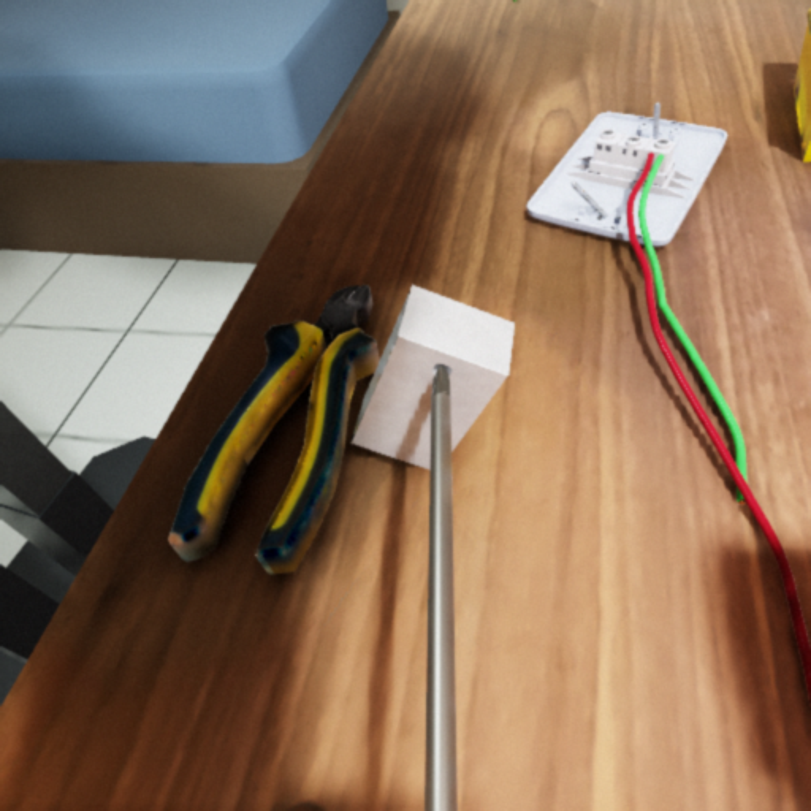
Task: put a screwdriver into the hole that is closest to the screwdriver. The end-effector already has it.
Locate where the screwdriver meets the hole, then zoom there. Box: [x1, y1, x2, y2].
[340, 300, 500, 460]
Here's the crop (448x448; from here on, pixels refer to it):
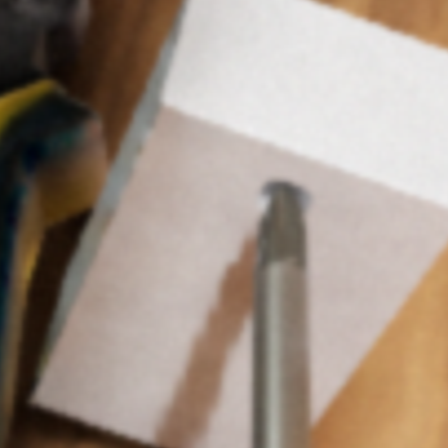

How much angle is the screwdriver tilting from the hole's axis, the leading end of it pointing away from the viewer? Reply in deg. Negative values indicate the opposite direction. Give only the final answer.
+7.7

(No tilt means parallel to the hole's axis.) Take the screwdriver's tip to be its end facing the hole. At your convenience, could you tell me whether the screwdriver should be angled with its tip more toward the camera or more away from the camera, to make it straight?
Toward

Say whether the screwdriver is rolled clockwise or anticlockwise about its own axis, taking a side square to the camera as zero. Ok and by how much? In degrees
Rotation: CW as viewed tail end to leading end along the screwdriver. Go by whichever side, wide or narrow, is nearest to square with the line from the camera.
Hard to tell from this view: somewhere between 52.0° clockwise and 17.0° clockwise. I'd look again from closer, or from another side.

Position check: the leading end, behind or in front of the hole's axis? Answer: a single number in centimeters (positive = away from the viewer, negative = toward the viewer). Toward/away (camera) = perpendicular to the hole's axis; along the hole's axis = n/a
-0.52

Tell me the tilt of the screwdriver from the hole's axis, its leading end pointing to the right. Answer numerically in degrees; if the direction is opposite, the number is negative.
-7.6

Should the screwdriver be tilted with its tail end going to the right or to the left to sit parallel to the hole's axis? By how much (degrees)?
left, 7.6°

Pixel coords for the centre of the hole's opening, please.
[284, 200]

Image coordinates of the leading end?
[281, 189]

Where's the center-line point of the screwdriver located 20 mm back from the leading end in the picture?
[281, 315]

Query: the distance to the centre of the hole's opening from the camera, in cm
19.6 cm

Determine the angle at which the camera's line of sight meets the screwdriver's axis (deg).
41.3°

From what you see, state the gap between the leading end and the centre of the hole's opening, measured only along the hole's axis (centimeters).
0.31 cm

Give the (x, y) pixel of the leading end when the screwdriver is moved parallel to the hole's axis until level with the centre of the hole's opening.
[285, 169]

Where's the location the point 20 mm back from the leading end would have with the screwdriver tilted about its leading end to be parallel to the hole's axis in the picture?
[252, 328]
